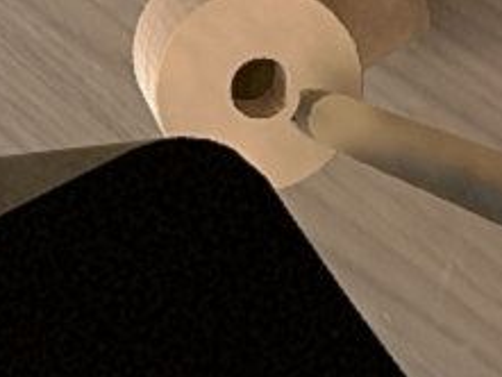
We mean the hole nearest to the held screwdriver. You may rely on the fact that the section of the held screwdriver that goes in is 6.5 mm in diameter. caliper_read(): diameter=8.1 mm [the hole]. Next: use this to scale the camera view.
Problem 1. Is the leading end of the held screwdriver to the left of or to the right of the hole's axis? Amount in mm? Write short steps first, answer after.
Leading end at (305, 108), hole at (261, 88)
Gap along the axis ≈ 1.6 mm
Pushed straight in, it lands at (303, 106)
Its miss has a component of 42.5 px to the right
Scale that way ≈ 7.51 px/mm
Offset = 42.5 / 7.51 = 5.7 mm
So: Right, 5.7 mm
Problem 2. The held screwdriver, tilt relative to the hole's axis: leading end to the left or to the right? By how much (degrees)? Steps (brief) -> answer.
Leading end at (305, 108)
50 mm back along its center line: (427, 158)
If it were straight, that would be at (386, 197)
The difference has a component of 41.2 px to the right
At about 9.09 px/mm, that's 41.2 / 9.09 = 4.5 mm
Its rear end leans asin(4.5 / 50) = 5° that way, so its leading end points to the left
So: Left, 5°
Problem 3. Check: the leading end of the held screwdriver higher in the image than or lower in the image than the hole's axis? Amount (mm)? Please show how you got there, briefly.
Leading end at (305, 108), hole at (261, 88)
Gap along the axis ≈ 1.6 mm
Pushed straight in, it lands at (303, 106)
Its miss has a component of 20.3 px toward the bottom of the picture
Scale that way ≈ 7.52 px/mm
Offset = 20.3 / 7.52 = 2.7 mm
So: Lower, 2.7 mm
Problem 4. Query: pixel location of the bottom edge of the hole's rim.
(261, 119)
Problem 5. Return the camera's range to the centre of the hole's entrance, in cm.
26.1 cm
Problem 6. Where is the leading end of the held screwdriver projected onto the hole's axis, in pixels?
(262, 90)
